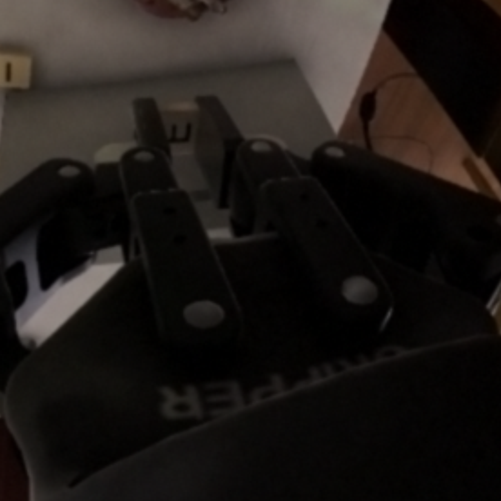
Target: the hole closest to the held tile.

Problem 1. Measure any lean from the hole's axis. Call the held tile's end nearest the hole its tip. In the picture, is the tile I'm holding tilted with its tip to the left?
Yes
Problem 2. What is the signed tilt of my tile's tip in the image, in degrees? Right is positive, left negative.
-5°
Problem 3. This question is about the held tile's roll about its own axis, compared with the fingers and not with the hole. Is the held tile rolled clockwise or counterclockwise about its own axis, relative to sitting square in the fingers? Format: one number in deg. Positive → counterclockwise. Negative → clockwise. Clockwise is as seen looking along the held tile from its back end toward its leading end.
0
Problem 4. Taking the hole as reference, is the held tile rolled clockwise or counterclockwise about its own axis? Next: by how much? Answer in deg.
0°
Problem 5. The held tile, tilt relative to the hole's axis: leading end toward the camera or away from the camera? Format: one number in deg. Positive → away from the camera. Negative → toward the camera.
-7
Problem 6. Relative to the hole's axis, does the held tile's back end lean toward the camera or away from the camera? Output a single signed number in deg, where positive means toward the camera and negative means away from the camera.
-7
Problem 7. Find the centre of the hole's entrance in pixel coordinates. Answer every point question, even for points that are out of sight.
(200, 195)
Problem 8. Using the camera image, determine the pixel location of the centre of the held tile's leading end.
(170, 151)
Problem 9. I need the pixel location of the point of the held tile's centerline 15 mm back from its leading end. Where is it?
(173, 117)
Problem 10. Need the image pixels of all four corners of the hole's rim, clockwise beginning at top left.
(173, 193), (225, 186), (228, 197), (175, 204)
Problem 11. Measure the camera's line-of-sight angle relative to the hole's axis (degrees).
38°
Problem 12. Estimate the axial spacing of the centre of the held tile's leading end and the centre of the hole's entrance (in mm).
24 mm
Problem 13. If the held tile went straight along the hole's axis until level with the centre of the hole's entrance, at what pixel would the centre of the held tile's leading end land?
(170, 195)
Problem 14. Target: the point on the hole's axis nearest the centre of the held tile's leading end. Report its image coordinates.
(203, 152)
